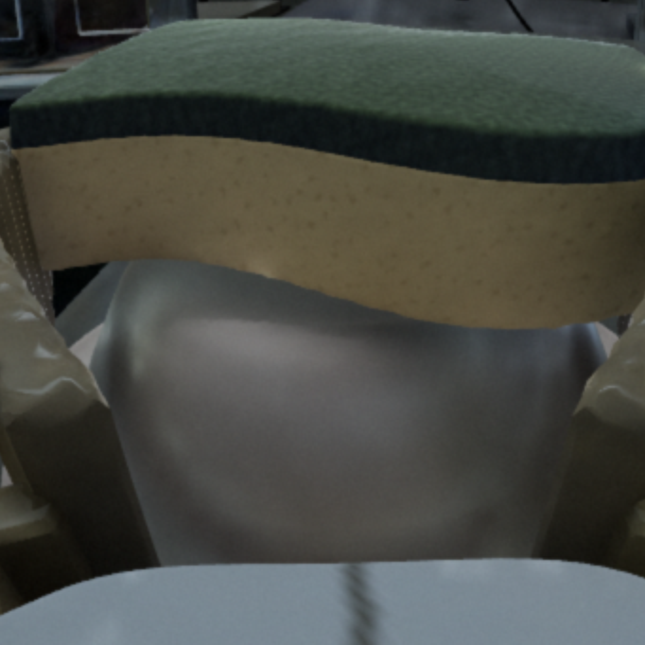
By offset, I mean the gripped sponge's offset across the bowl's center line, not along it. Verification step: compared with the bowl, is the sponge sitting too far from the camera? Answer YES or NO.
YES
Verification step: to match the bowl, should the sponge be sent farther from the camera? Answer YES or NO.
NO
